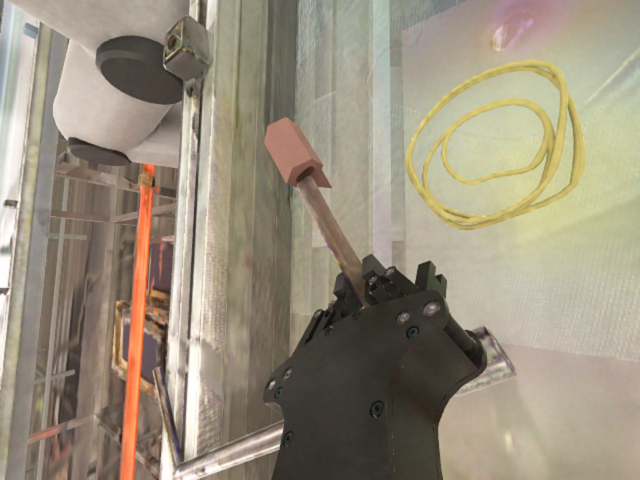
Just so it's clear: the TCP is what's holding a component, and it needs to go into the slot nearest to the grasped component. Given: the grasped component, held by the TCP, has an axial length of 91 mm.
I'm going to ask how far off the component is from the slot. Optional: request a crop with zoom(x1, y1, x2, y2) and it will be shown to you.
zoom(260, 150, 360, 250)
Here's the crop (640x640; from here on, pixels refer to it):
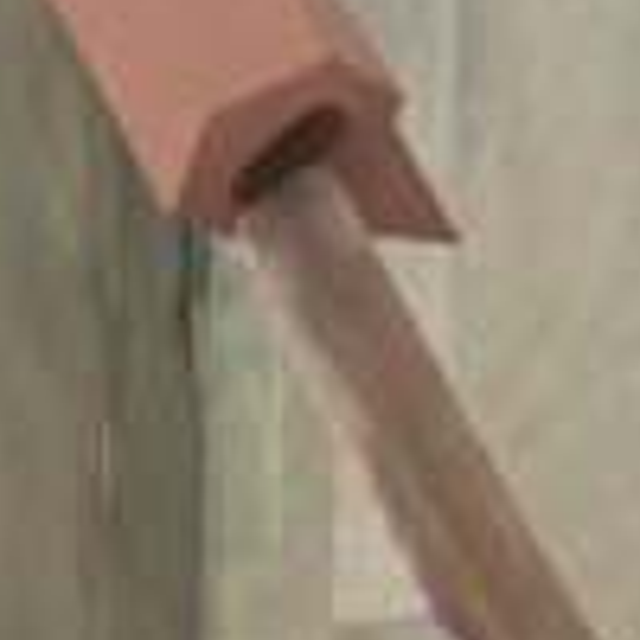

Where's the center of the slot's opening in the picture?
(288, 157)

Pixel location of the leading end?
(278, 198)

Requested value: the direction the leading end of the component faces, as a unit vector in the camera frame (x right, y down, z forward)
[-0.48, -0.85, 0.22]

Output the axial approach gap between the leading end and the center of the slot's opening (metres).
0.0006

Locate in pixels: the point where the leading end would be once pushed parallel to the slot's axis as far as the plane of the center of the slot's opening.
(275, 194)

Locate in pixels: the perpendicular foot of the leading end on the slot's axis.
(291, 162)

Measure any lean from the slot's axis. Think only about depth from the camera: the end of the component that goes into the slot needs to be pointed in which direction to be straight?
Away from the camera

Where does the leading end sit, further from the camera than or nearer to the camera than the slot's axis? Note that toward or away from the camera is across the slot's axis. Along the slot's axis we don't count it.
further

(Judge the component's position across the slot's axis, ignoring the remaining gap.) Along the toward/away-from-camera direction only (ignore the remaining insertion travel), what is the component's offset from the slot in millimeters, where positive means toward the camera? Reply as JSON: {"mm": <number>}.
{"mm": -4.2}

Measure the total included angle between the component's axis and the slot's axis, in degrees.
9
